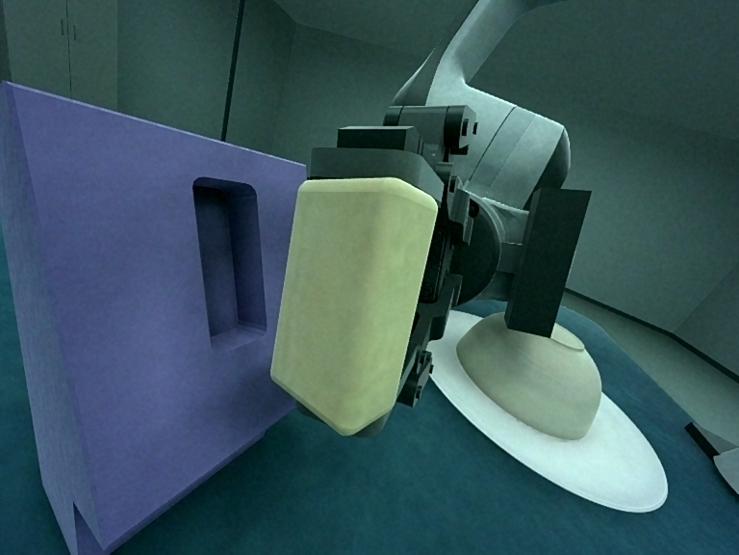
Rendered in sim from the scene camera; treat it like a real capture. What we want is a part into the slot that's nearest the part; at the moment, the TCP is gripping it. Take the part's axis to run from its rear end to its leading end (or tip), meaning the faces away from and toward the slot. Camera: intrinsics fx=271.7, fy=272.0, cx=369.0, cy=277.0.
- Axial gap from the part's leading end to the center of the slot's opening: 26.8 mm
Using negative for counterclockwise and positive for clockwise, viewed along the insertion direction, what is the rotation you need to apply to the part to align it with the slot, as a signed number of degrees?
-7.9°
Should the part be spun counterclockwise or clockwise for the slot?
Counterclockwise
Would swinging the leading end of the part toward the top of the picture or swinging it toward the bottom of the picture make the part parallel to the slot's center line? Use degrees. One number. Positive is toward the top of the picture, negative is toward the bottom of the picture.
-10.1
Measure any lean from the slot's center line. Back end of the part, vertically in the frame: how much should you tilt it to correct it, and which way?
10.1°, up
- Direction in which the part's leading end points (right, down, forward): [-0.75, -0.24, 0.61]
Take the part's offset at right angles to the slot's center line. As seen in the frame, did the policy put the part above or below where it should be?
Below
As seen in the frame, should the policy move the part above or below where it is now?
Above
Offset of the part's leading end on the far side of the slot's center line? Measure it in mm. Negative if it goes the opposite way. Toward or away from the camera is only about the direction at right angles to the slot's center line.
0.6
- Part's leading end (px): x=308, y=283
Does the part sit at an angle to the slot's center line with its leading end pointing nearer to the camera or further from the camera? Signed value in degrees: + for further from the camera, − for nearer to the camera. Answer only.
7.6
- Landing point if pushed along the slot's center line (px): x=236, y=275
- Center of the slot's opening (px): x=235, y=267
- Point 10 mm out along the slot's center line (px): x=258, y=269
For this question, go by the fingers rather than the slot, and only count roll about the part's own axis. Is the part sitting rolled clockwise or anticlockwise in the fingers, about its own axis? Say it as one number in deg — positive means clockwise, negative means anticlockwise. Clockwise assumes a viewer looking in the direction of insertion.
6.2
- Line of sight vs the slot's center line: 33.0 degrees
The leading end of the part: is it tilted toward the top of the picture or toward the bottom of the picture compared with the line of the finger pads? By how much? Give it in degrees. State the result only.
0.6 degrees up
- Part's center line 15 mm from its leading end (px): x=356, y=303
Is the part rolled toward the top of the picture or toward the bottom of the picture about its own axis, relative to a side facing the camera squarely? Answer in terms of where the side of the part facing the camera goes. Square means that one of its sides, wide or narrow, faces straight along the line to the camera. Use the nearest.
Down
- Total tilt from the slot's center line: 12.6 degrees
